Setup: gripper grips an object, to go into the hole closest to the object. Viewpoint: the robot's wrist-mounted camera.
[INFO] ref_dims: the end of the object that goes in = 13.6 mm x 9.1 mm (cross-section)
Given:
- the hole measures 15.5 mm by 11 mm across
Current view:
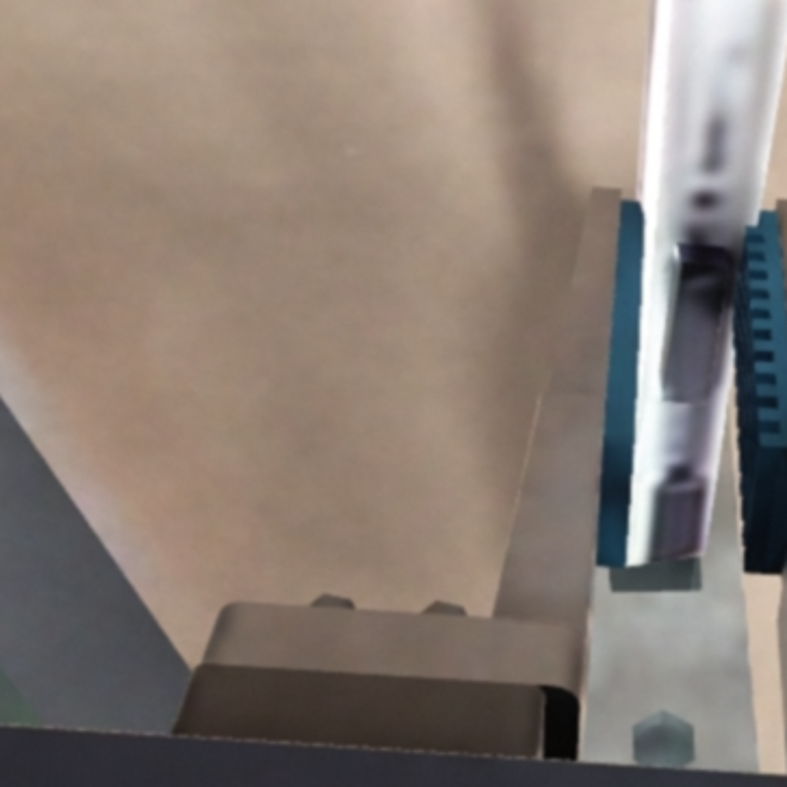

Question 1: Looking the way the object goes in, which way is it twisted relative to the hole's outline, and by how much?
Counterclockwise, 8.6°
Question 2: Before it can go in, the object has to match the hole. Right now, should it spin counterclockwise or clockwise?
clockwise
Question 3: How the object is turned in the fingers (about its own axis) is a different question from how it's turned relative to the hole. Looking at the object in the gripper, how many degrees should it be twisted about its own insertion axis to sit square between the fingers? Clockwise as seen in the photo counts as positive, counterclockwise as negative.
13.4°
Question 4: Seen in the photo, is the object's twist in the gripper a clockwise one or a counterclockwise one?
It's a counterclockwise twist.
